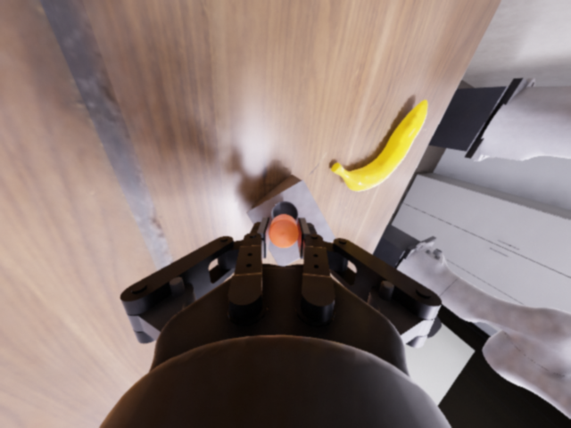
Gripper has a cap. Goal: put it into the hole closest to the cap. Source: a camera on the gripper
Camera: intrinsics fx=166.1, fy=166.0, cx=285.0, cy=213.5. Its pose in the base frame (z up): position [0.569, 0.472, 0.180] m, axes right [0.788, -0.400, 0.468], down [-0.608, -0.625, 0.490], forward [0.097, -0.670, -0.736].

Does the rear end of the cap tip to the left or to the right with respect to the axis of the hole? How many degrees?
right, 3 degrees
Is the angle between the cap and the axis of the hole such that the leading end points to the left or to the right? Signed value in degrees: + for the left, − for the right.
3
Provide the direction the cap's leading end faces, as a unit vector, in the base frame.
[0.19, -0.56, -0.81]
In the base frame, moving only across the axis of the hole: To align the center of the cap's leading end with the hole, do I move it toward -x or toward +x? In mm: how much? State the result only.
+x, 7 mm
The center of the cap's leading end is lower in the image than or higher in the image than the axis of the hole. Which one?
lower
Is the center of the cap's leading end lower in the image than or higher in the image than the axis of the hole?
lower
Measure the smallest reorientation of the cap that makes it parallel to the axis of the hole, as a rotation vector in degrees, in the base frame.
[-2, -2, 1]
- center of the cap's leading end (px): (283, 227)
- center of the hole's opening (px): (284, 214)
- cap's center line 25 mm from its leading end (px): (283, 234)
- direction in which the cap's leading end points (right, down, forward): [0.00, -0.16, 0.99]
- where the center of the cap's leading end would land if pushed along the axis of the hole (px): (284, 225)
